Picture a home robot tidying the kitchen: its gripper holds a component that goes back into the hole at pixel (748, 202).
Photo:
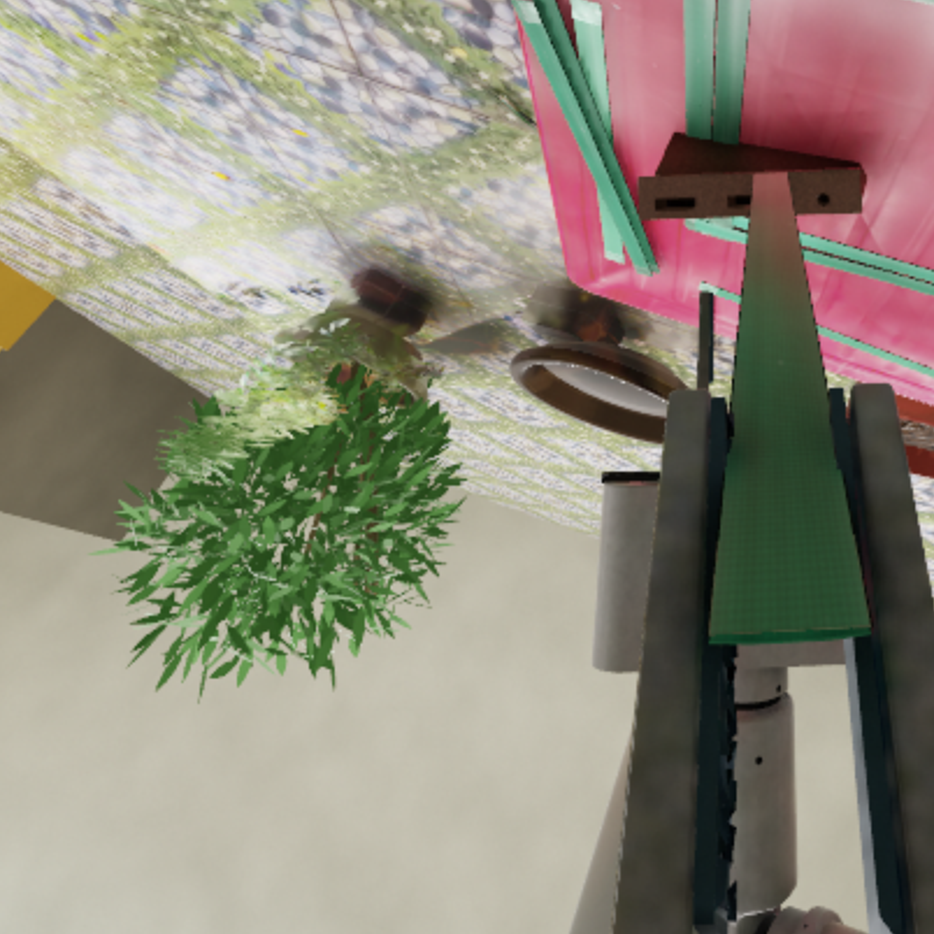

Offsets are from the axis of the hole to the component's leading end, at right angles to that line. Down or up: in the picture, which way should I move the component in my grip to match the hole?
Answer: down

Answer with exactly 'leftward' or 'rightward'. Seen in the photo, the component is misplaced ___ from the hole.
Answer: rightward

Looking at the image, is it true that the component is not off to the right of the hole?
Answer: No

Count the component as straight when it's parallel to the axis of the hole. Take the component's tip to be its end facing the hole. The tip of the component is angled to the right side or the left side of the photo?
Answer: It is angled to the left side.

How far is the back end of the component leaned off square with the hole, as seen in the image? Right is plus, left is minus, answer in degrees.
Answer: 5°

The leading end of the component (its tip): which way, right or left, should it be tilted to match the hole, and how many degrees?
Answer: Right, 5°

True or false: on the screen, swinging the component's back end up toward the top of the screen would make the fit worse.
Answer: False
